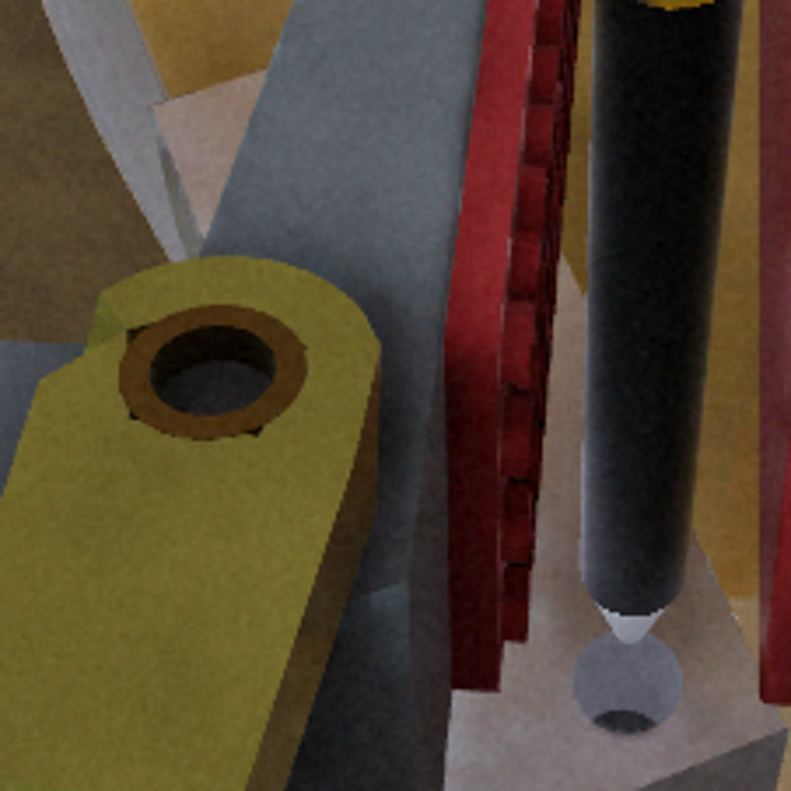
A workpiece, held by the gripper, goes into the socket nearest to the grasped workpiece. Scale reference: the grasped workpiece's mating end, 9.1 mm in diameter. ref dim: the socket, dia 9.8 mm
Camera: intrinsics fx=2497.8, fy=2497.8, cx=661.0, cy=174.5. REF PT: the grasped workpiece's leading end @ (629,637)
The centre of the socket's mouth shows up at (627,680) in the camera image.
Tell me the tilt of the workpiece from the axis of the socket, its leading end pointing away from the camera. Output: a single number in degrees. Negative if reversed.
-3
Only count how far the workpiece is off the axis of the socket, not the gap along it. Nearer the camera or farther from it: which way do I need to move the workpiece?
Nearer the camera.
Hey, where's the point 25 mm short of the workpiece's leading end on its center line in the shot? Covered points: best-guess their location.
(637,504)
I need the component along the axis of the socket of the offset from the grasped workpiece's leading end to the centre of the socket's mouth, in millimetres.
1.1
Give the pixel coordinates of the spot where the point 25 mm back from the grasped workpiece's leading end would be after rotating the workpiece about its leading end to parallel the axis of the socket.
(637,520)
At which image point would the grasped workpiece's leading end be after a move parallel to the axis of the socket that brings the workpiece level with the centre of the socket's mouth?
(629,641)
